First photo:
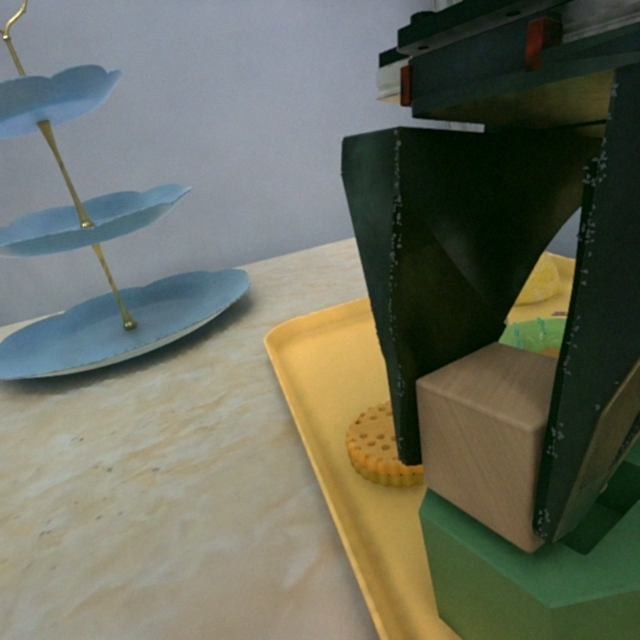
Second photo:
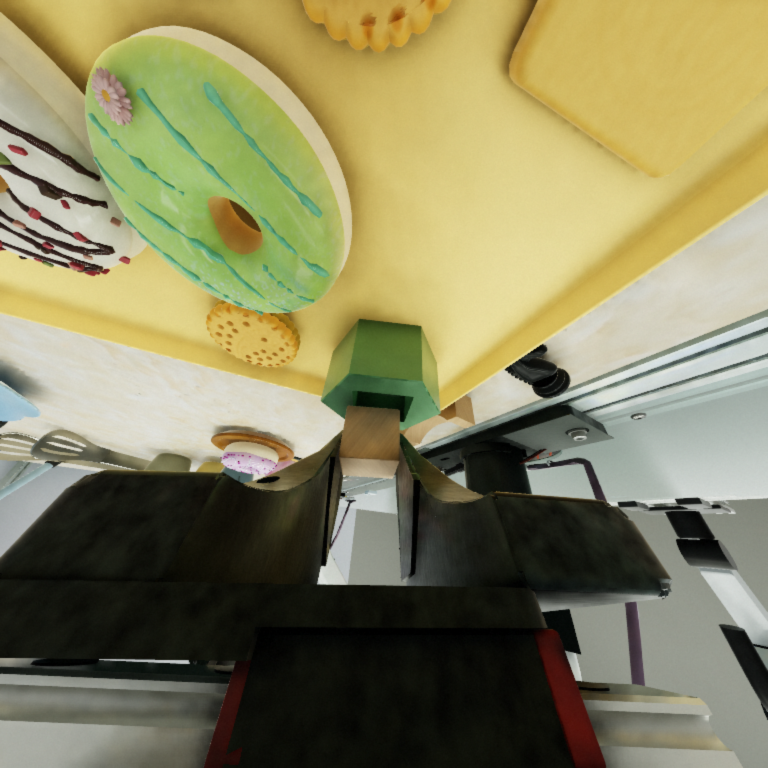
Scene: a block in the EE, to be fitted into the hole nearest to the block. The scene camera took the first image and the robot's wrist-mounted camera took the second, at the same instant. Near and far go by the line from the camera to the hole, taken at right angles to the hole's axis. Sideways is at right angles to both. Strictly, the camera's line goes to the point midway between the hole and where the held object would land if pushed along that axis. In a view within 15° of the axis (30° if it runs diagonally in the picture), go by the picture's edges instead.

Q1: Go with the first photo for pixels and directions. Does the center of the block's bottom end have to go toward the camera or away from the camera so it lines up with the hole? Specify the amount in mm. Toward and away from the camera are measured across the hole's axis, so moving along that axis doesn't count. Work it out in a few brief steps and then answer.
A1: The first photo: leading end at x=511, y=486, hole at x=556, y=479
The second photo: leading end at x=372, y=419, hole at x=380, y=407
Let g be the gap along the axis, d the offset away from the first photo's camera, and s the offset to the right in the first photo
s ≈ -10.1 mm
In the first photo it looks -2.5 mm out along the axis: 0.76 g + 0.65 d + 0.03 s = -2.5
In the second photo it looks 7.6 mm out along the axis: 0.89 g - 0.38 d - 0.26 s = 7.6
Solving: g = 2.8 mm, d = -6.6 mm
Final answer: away, 6.6 mm

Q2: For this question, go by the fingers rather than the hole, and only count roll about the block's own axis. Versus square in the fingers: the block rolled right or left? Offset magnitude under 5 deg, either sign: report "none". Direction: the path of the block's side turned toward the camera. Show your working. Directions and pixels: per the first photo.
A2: Across its leading end, its midline runs from x=462, y=459 to x=572, y=520
Square in the fingers, that would run from x=461, y=460 to x=573, y=519
So it's rolled about 1° left
Final answer: none

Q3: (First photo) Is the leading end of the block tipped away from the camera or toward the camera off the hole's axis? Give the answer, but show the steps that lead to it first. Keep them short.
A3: Leading end at x=511, y=486
20 mm back along its center line: x=510, y=414
If it were straight, that would be at x=504, y=416
The difference has a component of 2.8 px away from the camera
At about 2.54 px/mm, that's 2.8 / 2.54 = 1.1 mm
Its tail end leans asin(1.1 / 20) = 3° that way, so its leading end points toward the camera
Final answer: toward

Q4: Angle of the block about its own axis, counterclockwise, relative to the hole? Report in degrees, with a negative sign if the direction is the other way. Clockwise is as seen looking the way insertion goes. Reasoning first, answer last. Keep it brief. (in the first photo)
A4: Across its leading end, its midline runs from x=462, y=459 to x=572, y=520
Matched to the hole, that would run from x=462, y=459 to x=571, y=520
So it's rolled about 1° counterclockwise
Final answer: +1
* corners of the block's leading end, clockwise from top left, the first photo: x=422, y=485, x=497, y=437, x=608, y=488, x=530, y=557
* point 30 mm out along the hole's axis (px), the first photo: x=549, y=372
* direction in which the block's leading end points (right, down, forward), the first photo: [0.14, 0.94, 0.32]
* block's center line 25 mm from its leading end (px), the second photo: x=369, y=460
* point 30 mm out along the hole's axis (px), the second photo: x=376, y=461
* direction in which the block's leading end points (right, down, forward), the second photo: [0.04, -0.78, 0.62]
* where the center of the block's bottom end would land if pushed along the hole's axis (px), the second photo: x=372, y=415
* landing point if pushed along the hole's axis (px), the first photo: x=512, y=495

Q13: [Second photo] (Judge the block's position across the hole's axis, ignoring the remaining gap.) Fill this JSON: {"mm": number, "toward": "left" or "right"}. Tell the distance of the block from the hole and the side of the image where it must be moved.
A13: {"mm": 4.3, "toward": "right"}

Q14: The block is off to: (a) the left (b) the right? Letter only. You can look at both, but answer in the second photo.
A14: a
